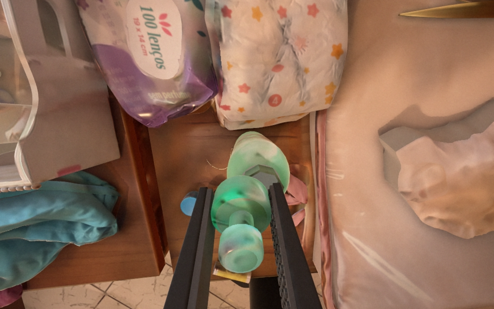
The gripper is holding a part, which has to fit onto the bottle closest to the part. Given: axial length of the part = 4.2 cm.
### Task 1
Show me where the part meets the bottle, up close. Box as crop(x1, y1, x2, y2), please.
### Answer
crop(170, 120, 330, 280)
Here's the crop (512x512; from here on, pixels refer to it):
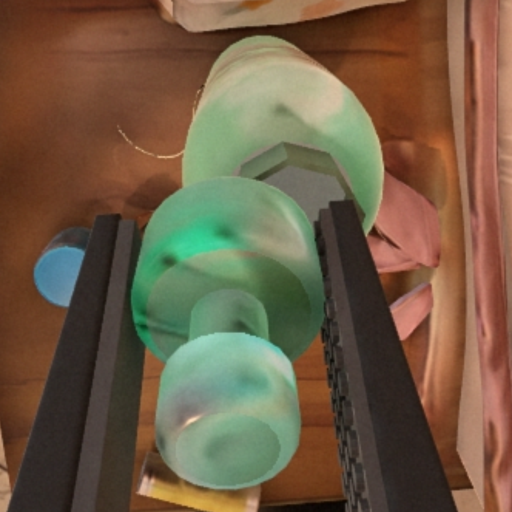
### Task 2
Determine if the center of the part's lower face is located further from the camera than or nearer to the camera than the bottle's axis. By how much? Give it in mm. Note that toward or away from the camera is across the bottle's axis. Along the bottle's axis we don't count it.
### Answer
1.4 mm further
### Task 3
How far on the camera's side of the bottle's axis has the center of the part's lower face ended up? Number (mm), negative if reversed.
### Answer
-1.4
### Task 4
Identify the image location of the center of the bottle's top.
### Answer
(296, 224)
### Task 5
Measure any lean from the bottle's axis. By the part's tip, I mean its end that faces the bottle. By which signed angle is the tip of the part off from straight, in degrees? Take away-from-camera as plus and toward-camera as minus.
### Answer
-13°
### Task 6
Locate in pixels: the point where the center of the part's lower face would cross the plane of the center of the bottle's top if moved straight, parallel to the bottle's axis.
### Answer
(229, 238)
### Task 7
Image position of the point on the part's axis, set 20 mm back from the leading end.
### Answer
(228, 325)
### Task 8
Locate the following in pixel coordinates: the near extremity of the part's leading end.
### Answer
(218, 175)
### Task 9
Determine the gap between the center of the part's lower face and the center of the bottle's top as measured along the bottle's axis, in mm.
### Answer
5.9
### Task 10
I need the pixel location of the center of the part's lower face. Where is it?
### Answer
(229, 250)
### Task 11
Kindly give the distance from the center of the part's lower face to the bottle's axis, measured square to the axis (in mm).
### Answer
14.0
